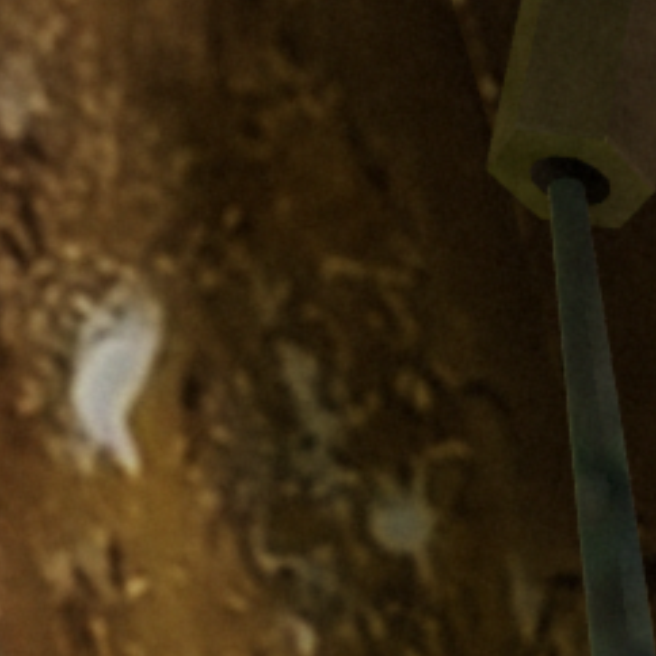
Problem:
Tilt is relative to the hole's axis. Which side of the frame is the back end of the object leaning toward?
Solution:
Right
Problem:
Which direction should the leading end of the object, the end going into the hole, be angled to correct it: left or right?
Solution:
right
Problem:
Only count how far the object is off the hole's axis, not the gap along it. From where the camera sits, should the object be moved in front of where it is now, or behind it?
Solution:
behind
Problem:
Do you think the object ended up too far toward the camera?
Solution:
Yes
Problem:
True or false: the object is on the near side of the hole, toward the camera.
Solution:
True
